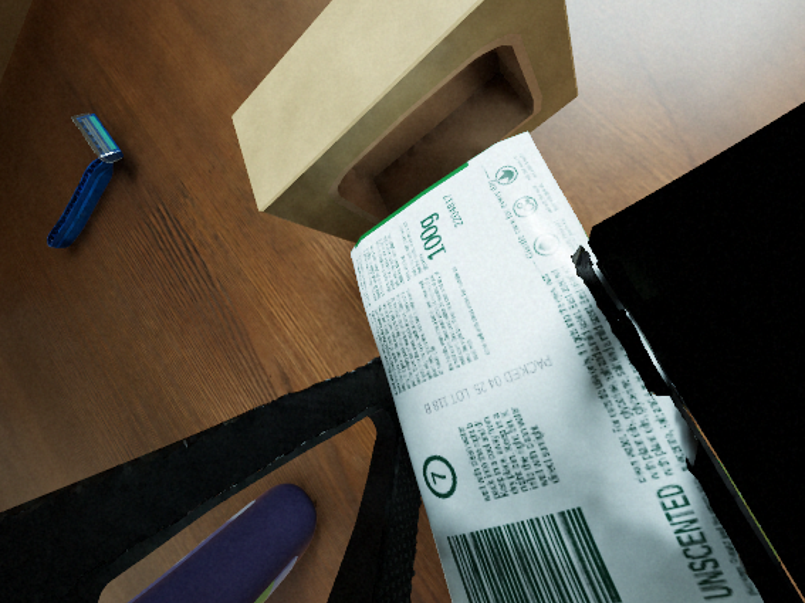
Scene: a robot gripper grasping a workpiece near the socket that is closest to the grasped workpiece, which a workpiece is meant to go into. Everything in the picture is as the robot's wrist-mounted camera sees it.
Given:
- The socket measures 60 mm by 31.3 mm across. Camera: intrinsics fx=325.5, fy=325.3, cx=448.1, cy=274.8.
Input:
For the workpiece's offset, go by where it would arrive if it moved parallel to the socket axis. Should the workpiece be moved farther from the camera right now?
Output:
No
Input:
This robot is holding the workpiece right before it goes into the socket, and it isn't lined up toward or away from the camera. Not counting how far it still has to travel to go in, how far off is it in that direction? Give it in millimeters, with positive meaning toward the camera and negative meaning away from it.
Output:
-1.4 mm
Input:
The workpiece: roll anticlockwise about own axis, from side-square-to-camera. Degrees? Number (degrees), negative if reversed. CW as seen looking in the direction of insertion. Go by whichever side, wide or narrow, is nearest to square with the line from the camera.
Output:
17
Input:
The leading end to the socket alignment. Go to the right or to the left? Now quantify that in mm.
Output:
right, 5.9 mm
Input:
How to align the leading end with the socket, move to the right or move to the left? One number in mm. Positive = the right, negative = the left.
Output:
5.9
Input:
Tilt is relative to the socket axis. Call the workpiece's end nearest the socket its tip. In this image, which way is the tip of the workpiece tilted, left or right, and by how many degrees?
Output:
Right, 5 degrees
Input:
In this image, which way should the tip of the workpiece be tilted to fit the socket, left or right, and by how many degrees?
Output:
Left, 5 degrees
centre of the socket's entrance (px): x=435, y=149
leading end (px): x=446, y=209
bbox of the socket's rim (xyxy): [337, 45, 532, 222]
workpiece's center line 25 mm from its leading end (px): x=481, y=290
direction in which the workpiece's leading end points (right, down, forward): [-0.35, -0.87, 0.35]
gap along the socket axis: 18.1 mm
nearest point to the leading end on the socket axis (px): x=463, y=196
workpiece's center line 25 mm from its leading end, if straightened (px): x=488, y=286
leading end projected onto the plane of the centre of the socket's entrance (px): x=420, y=162
